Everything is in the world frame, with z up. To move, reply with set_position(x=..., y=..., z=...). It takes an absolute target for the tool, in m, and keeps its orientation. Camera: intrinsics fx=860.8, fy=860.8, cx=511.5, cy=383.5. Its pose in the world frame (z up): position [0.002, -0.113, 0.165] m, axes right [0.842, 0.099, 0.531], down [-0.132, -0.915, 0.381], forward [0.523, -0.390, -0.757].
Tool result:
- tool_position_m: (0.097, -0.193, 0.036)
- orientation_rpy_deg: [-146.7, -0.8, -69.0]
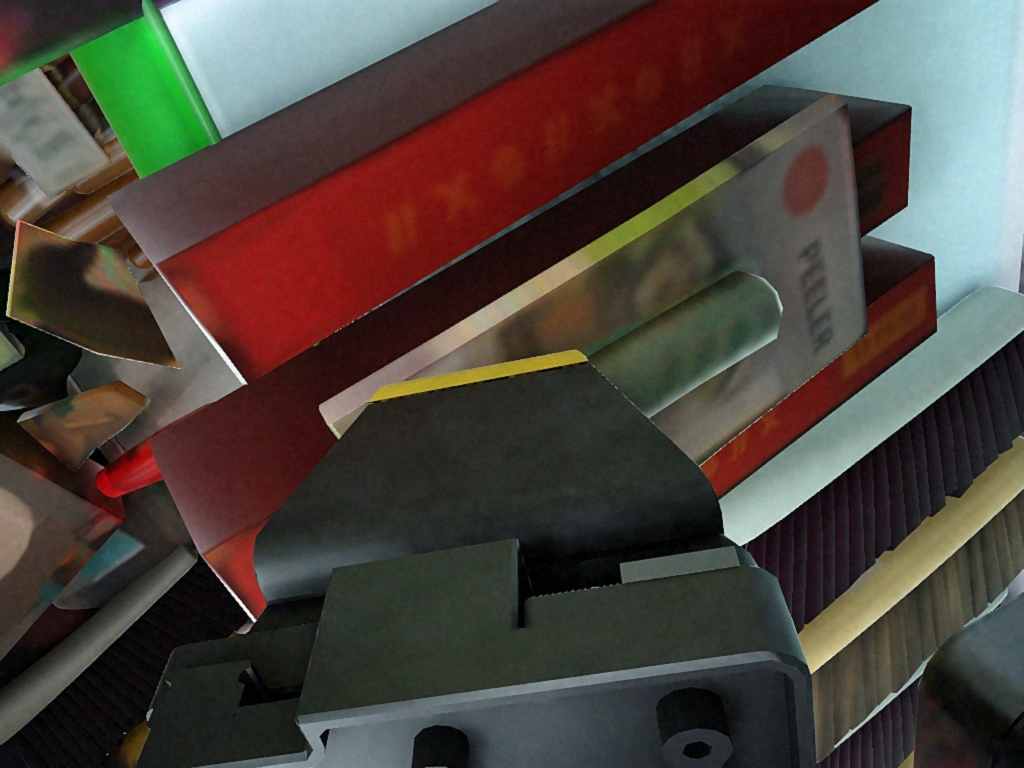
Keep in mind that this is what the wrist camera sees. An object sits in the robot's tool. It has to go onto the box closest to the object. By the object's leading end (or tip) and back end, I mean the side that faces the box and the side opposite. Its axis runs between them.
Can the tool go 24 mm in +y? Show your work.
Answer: Now at (0.097, -0.193, 0.036)
Move by (0.000, 0.024, 0.000)
x: 0.097 + 0.000 = 0.097
y: -0.193 + 0.024 = -0.169
z: 0.036 + 0.000 = 0.036
Final answer: set_position(x=0.097, y=-0.169, z=0.036)

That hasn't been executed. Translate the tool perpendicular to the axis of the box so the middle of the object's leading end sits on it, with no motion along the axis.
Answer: set_position(x=0.099, y=-0.194, z=0.036)

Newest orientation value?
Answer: [-146.7, -0.8, -69.0]
